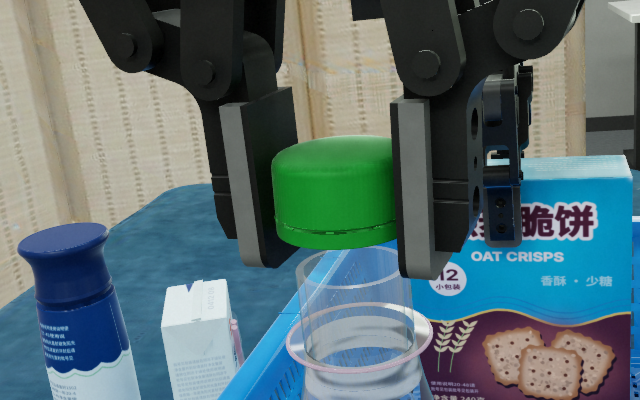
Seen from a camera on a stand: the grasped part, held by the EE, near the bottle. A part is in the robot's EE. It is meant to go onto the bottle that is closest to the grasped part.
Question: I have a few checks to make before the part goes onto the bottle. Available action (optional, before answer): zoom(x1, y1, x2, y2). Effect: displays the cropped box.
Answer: zoom(240, 80, 480, 320)
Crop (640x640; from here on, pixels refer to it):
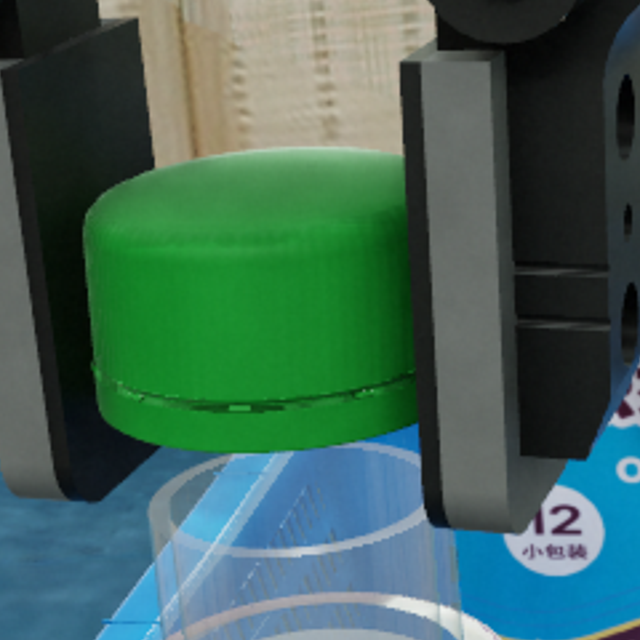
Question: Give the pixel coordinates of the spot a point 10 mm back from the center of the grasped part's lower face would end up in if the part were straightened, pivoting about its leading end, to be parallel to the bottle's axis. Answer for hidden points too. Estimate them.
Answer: [271, 269]
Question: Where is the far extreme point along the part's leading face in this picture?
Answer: [278, 331]
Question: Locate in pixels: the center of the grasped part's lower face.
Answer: [283, 386]
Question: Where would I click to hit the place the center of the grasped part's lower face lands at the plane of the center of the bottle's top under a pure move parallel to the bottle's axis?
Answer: [293, 483]
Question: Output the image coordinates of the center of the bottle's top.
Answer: [297, 495]
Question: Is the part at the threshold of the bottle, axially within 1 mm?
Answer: no
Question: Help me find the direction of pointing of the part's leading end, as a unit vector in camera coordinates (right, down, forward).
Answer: [0.09, 0.95, 0.29]
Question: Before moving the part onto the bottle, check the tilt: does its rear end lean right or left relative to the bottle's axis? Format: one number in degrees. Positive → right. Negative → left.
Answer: 1
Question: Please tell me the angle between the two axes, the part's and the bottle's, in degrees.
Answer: 1
